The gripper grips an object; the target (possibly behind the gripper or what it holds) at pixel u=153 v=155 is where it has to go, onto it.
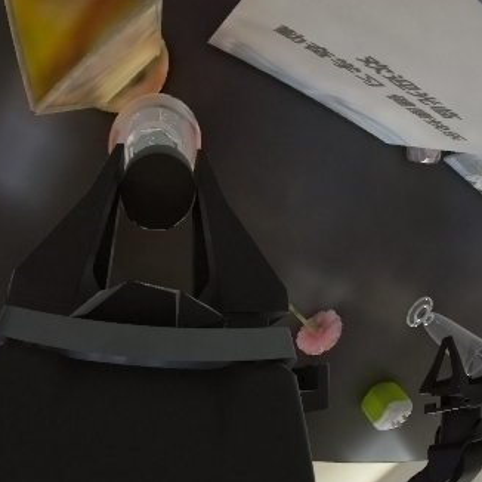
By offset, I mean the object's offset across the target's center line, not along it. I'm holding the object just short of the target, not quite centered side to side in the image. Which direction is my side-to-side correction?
Leftward.
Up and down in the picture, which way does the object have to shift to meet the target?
Up
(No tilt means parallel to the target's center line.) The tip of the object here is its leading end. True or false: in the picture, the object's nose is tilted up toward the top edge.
True
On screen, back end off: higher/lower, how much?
Lower, 5°
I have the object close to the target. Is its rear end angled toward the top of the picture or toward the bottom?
Bottom
